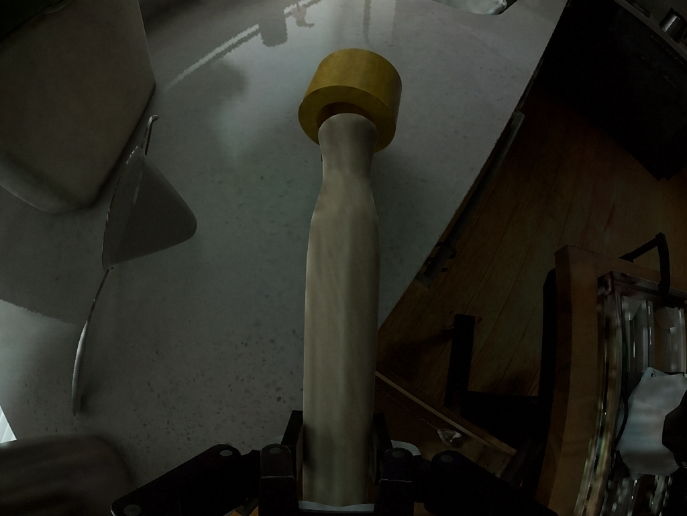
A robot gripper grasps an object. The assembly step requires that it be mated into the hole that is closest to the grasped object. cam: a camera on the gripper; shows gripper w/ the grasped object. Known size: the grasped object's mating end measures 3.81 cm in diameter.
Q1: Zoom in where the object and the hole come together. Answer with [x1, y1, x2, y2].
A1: [160, 30, 490, 360]
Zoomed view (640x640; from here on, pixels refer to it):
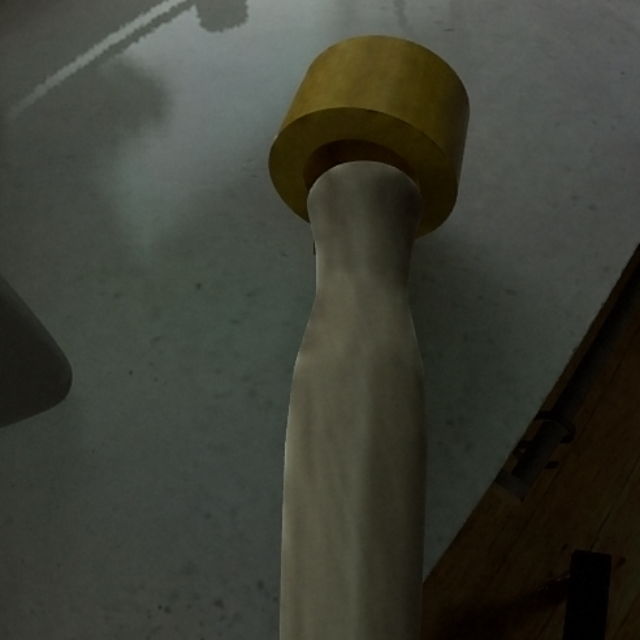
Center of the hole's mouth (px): [360, 183]
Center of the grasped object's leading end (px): [365, 192]
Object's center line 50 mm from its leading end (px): [360, 322]
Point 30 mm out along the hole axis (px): [342, 244]
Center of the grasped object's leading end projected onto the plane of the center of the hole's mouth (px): [373, 165]
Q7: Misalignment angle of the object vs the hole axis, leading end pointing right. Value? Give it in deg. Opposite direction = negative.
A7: -11
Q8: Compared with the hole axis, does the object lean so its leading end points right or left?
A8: Left
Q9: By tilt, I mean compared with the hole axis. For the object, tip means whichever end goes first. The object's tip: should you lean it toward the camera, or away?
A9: away
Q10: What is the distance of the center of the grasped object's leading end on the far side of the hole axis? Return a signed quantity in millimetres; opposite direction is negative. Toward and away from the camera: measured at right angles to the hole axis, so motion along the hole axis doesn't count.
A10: -10.6
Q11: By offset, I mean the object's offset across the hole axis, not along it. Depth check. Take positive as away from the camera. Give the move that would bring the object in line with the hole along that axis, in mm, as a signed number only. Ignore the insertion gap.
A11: +10.6
